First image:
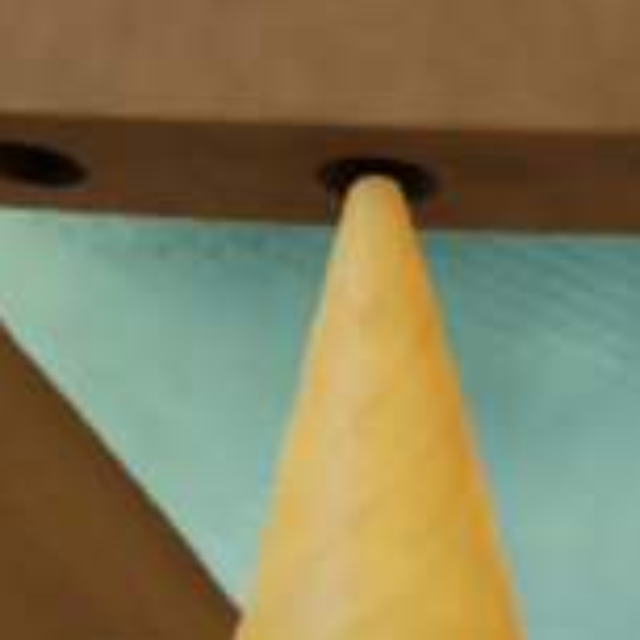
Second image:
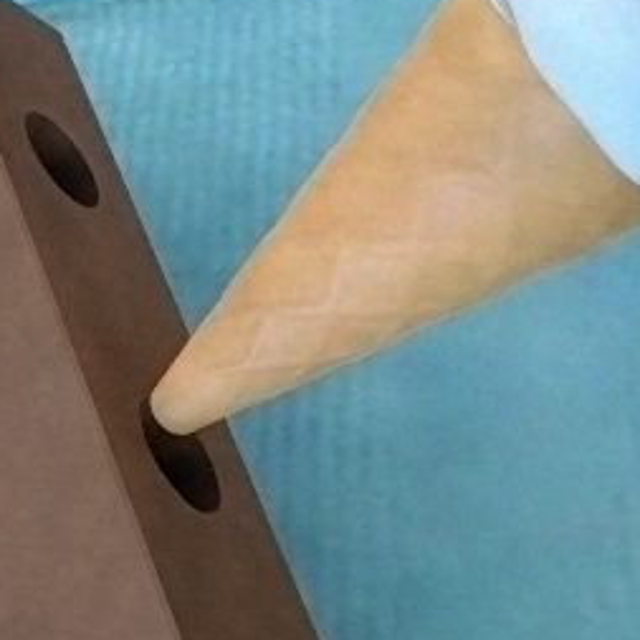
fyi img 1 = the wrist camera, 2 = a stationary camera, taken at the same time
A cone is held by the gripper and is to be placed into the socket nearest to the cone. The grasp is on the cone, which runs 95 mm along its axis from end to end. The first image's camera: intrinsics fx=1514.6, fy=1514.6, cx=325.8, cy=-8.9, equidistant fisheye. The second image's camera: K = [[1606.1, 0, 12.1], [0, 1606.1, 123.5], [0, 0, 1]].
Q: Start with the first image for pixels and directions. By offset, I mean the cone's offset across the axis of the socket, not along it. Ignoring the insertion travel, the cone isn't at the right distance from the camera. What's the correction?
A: Move it farther from the camera.

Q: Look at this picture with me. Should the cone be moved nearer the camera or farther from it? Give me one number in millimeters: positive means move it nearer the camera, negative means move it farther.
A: -8 mm

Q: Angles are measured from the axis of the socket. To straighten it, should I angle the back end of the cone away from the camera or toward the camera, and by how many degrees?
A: Away from the camera, 3 degrees

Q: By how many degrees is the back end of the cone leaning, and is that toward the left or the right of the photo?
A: 6°, toward the right.
